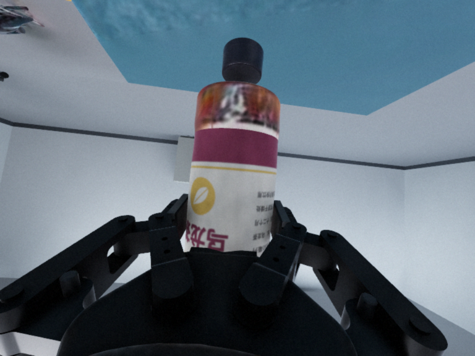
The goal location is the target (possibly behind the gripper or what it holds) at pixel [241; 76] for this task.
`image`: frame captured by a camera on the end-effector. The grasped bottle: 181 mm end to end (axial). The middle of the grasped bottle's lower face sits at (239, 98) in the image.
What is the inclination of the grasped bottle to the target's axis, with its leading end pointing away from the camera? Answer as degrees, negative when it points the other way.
-6
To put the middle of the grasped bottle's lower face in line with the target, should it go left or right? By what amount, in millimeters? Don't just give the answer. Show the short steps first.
Leading end at (239, 98), target at (241, 76)
Gap along the axis ≈ 15.2 mm
Pushed straight on, it lands at (240, 80)
Its miss has a component of 0.3 px left
Scale that way ≈ 1.3 px/mm
Offset = 0.3 / 1.3 = 0.2 mm
Final answer: Right, 0.2 mm
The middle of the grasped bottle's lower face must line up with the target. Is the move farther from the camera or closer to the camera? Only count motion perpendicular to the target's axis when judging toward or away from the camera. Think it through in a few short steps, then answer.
Leading end at (239, 98), target at (241, 76)
Gap along the axis ≈ 15.2 mm
Pushed straight on, it lands at (240, 80)
Its miss has a component of 3.3 px farther from the camera
Scale that way ≈ 0.81 px/mm
Offset = 3.3 / 0.81 = 4.1 mm
Final answer: Closer
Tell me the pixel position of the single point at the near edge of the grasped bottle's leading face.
(240, 78)
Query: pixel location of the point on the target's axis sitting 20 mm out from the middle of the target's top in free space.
(239, 102)
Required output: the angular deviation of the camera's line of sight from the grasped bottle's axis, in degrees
68°
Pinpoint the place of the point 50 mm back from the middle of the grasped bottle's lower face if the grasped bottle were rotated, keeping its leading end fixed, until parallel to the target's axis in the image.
(233, 162)
